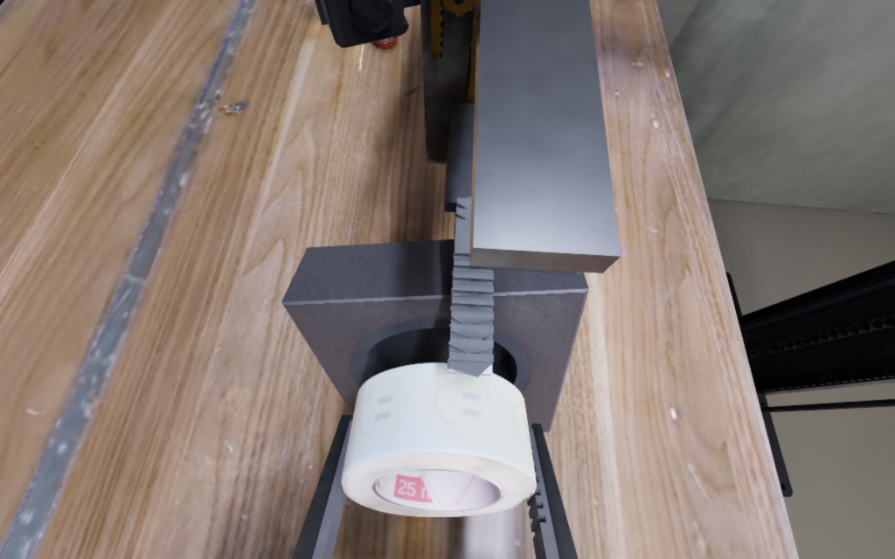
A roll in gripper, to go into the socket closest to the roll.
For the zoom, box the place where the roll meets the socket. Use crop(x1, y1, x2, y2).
crop(250, 259, 550, 559)
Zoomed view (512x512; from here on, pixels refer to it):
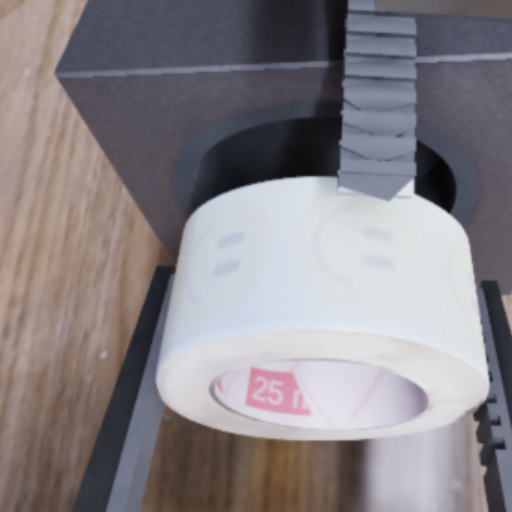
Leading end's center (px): (323, 253)
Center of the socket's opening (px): (323, 198)
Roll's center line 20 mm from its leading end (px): (320, 344)
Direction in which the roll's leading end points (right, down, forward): [0.02, -0.70, 0.71]
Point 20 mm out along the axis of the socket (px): (319, 274)
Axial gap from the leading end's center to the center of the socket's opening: 16.3 mm
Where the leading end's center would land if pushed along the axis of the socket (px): (326, 191)
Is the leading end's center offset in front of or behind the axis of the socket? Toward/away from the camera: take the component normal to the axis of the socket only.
In front
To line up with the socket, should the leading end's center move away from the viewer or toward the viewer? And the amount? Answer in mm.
3.2 mm away
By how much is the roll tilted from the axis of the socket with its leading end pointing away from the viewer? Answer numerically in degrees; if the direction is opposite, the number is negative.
0
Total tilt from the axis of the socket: 1°
